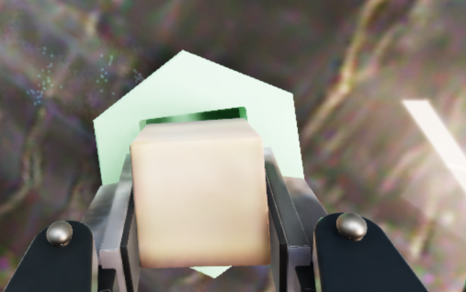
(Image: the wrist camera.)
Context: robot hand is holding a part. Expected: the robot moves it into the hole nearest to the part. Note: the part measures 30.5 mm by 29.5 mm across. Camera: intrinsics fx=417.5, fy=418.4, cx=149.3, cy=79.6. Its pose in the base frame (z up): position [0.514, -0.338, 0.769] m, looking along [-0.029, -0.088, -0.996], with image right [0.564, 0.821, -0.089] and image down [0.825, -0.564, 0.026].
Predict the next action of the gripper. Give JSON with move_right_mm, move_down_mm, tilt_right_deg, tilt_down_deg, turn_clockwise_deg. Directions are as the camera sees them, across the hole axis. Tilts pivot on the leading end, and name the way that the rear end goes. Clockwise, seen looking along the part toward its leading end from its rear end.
{"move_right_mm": 0.2, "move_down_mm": -0.4, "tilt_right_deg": 1, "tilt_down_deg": 0, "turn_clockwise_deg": -4}
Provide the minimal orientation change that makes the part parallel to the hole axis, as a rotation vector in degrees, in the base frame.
[-1, 0, 0]
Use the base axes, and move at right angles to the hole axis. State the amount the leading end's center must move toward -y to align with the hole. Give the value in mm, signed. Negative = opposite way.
-0.4
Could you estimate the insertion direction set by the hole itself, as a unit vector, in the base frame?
[0.00, 0.00, -1.00]
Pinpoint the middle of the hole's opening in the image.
(198, 165)
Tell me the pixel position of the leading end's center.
(198, 168)
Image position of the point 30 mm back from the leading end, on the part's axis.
(199, 198)
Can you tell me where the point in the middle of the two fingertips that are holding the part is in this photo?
(199, 178)
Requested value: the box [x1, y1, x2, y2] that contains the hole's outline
[138, 106, 260, 222]
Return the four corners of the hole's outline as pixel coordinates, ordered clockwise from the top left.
(138, 120), (245, 106), (260, 210), (153, 222)
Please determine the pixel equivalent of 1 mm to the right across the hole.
3.2
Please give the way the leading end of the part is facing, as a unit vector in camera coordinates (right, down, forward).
[0.11, -0.03, 0.99]
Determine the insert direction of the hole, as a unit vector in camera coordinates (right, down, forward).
[0.09, -0.03, 1.00]
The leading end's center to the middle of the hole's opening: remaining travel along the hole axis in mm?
Unclear when looking along the axis: roughly 1 to 15 mm. A look from the side would settle it.
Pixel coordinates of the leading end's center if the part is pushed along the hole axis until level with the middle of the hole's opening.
(198, 166)
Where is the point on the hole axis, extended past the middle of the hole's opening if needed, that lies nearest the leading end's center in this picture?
(199, 167)
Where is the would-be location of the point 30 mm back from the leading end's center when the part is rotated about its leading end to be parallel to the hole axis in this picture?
(201, 198)
